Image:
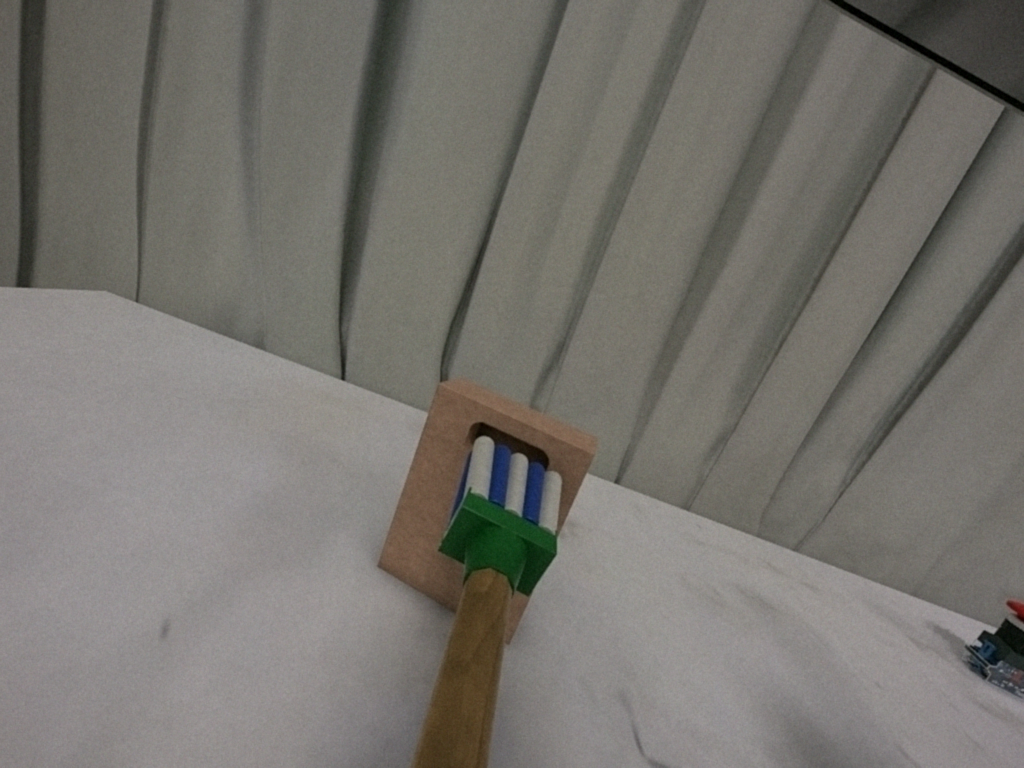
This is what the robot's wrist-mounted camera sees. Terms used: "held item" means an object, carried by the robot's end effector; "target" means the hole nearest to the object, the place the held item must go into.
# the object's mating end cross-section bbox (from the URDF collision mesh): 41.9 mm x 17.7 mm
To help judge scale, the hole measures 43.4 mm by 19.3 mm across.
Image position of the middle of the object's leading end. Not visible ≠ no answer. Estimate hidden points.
(514, 468)

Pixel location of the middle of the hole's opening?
(505, 452)

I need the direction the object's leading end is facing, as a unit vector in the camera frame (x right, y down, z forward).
[0.11, -0.27, 0.96]

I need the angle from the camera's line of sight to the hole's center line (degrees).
24 deg

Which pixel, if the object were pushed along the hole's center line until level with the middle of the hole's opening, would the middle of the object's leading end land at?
(525, 455)

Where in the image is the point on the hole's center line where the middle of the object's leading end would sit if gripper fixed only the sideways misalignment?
(493, 465)

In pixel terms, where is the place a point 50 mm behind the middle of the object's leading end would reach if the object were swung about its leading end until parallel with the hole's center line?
(472, 520)

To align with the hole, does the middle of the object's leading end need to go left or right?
Left

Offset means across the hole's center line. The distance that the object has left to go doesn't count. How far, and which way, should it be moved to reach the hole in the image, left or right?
10 mm left

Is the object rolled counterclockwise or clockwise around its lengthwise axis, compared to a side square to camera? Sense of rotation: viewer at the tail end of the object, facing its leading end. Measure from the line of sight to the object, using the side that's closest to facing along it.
Clockwise

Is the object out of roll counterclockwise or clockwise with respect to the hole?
Clockwise

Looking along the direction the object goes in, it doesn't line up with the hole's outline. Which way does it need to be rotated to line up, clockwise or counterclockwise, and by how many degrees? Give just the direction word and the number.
counterclockwise 7

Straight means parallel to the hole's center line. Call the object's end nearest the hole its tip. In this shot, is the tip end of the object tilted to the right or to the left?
It's tilted to the left.

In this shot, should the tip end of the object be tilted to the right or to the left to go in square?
It should be tilted to the right.

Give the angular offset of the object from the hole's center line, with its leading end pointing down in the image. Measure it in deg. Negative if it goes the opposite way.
-9
